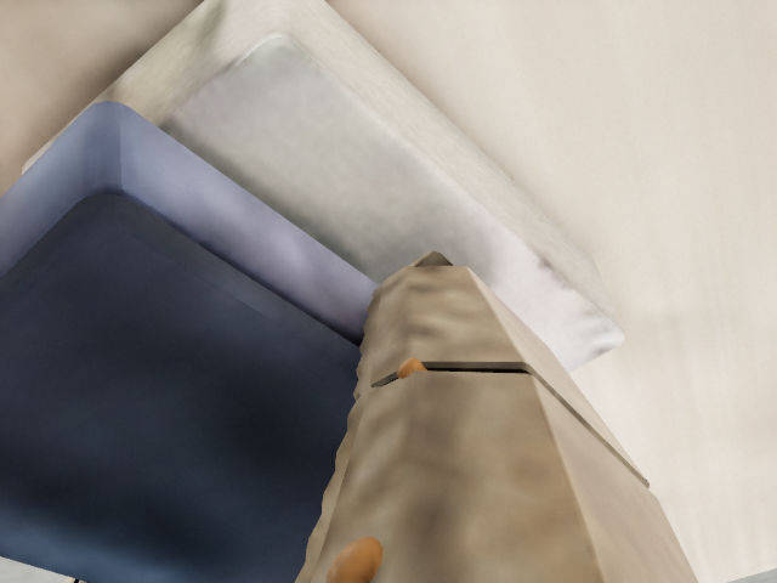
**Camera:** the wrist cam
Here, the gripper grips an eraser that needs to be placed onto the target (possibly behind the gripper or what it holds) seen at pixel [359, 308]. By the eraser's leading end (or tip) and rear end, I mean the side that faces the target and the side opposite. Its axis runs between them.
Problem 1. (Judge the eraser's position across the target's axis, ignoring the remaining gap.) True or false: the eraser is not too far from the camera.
False
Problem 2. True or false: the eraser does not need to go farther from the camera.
True
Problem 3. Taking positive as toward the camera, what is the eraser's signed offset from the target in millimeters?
-9 mm
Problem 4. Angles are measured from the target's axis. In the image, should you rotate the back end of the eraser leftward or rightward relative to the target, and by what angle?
Leftward, 4°
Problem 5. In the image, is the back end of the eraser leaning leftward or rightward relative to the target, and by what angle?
Rightward, 4°
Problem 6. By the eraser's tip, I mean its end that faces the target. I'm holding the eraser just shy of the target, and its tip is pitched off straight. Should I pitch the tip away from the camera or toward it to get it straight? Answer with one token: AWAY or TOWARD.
TOWARD
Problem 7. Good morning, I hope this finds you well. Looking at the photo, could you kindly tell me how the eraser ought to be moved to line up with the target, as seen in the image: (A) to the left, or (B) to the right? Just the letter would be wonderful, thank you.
B
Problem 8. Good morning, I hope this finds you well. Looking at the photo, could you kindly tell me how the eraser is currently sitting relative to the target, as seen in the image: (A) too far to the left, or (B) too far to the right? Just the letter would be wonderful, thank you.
A
